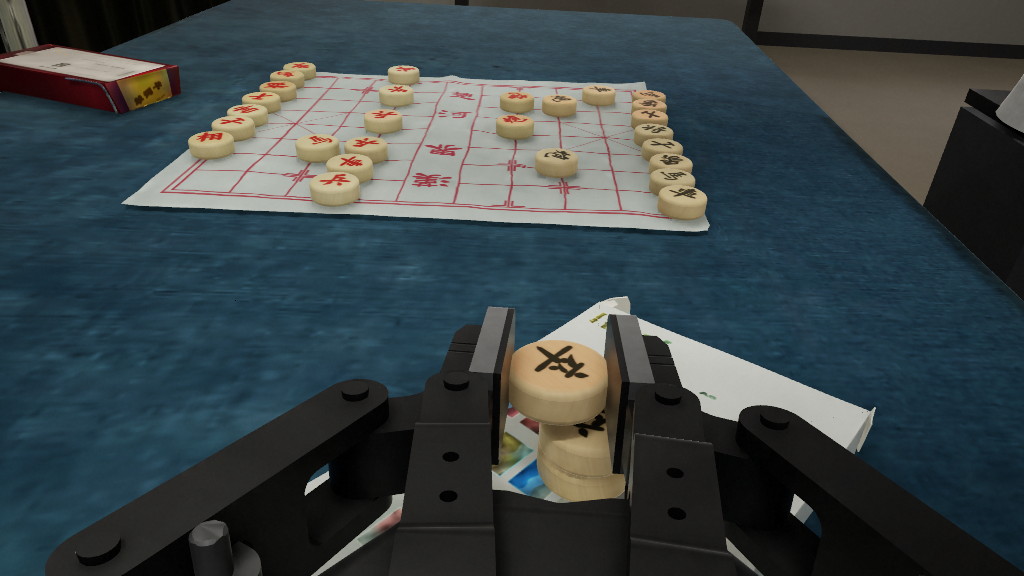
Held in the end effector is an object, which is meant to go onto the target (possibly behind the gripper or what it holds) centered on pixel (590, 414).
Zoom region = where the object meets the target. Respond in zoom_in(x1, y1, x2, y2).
zoom_in(410, 280, 690, 560)
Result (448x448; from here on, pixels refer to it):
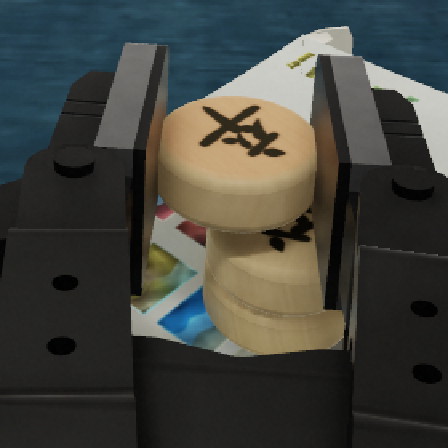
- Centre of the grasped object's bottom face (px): [234, 186]
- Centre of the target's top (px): [289, 215]
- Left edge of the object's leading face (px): [154, 178]
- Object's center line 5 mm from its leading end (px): [236, 160]
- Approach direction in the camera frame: [-0.04, 0.85, 0.52]
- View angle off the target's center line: 49°
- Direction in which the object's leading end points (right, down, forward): [-0.03, 0.89, 0.45]
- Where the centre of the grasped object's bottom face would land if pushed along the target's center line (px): [232, 210]
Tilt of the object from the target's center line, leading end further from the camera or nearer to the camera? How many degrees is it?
5° nearer
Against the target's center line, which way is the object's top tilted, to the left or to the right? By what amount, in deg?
1° left
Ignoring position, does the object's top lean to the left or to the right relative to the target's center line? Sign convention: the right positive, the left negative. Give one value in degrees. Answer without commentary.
-1
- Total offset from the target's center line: 9.0 mm
